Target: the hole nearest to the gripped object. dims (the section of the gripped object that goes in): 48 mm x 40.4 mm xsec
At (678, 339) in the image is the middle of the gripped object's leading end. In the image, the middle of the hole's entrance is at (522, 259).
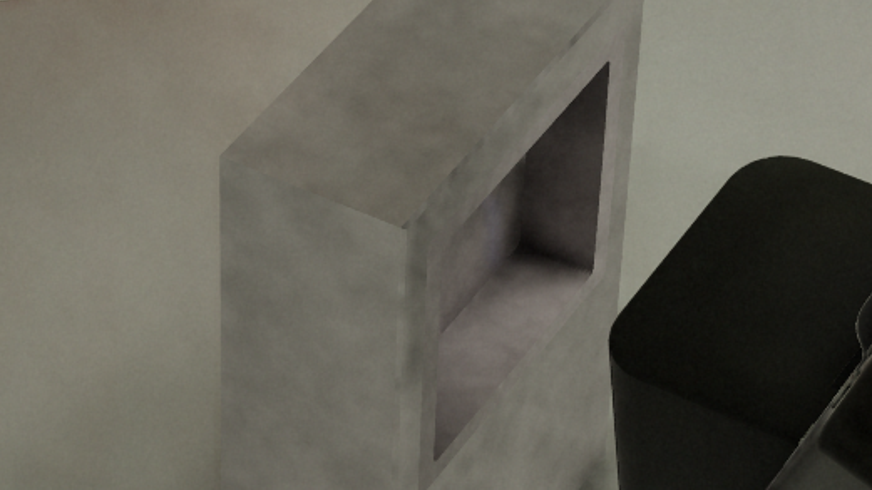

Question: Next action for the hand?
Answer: Tilt the gripped object's rear end 5 degrees to the far side, pivoting on its leading end. Turn it 7 degrees clockwise, as seen from its rear end. Move the gripped object 0.23 cm toward the top of the picture and 0.06 cm to the far side. Then guide it straight in.
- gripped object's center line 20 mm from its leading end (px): (801, 390)
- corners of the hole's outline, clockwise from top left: (610, 56), (593, 271), (433, 465), (442, 246)
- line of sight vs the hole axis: 70 degrees
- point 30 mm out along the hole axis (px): (707, 333)
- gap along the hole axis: 2.66 cm
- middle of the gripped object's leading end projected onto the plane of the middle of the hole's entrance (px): (515, 274)
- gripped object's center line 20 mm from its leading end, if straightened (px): (805, 390)
